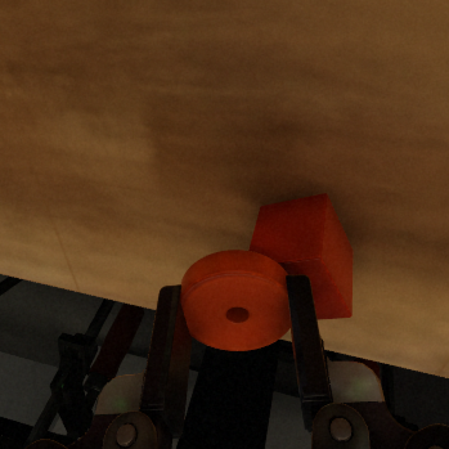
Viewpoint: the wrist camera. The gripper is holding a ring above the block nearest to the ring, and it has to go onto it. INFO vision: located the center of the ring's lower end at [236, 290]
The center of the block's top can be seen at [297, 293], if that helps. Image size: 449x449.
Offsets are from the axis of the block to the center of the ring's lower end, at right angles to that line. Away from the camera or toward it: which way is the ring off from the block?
toward
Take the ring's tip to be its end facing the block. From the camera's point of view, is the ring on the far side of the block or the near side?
The near side
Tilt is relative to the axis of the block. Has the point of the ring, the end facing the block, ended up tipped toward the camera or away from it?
Away from it
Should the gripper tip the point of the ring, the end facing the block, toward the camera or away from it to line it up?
Toward the camera
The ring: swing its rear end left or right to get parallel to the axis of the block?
left
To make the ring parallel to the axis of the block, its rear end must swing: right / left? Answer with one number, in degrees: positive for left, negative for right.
12
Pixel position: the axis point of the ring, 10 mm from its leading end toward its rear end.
[236, 314]
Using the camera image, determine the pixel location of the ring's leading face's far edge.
[232, 327]
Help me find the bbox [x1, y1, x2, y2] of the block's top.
[241, 256, 353, 324]
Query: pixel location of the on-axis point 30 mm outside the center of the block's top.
[285, 377]
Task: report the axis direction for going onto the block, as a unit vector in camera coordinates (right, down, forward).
[0.26, -0.61, 0.75]
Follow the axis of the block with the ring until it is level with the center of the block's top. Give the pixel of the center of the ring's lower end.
[242, 270]
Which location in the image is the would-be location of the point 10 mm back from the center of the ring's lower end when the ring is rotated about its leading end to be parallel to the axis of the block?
[228, 316]
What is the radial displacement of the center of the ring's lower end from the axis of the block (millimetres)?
21.1 mm
